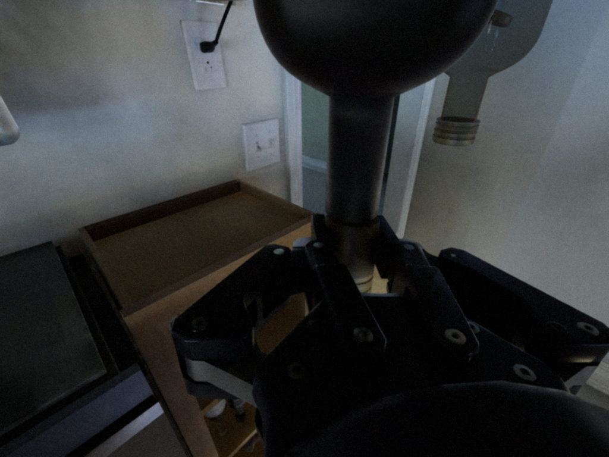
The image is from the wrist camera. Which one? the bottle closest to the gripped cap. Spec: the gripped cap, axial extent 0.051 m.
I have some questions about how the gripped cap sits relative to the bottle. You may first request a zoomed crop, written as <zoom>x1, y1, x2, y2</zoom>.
<zoom>300, 160, 420, 280</zoom>
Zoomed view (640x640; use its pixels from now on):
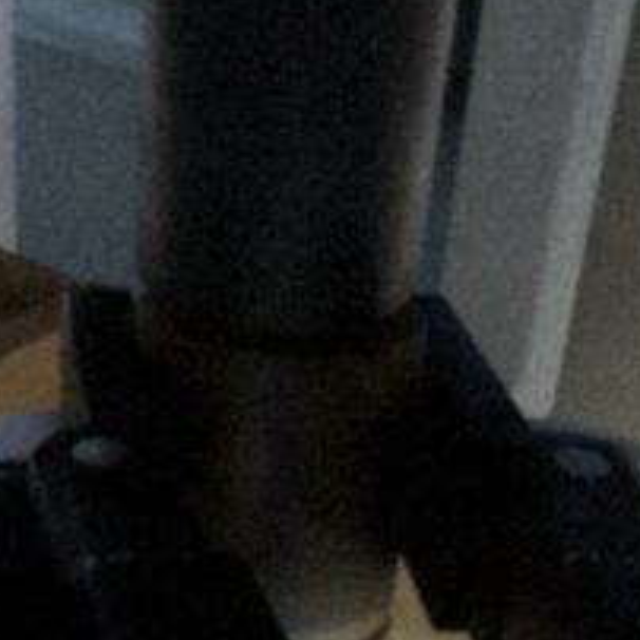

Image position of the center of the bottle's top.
x=274, y=265

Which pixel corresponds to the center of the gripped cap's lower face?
x=280, y=307

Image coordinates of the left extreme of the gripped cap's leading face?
x=137, y=294

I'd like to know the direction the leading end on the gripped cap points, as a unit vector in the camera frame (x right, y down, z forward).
[0.04, -0.94, -0.33]

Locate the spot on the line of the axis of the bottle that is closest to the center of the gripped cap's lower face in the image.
x=271, y=305

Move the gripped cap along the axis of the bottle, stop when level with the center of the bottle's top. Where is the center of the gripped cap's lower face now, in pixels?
x=283, y=267

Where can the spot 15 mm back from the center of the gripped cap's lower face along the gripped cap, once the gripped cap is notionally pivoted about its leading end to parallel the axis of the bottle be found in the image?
x=269, y=427

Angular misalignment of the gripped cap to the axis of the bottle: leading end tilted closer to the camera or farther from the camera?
Farther

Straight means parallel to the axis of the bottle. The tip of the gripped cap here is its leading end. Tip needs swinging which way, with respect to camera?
Toward the camera.

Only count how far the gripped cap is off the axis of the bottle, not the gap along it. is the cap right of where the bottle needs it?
yes

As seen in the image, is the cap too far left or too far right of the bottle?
Too far right

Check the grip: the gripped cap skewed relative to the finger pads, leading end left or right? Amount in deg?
0°

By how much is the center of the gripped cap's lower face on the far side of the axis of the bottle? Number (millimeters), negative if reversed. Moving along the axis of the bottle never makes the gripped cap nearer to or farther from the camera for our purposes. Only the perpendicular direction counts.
-0.4
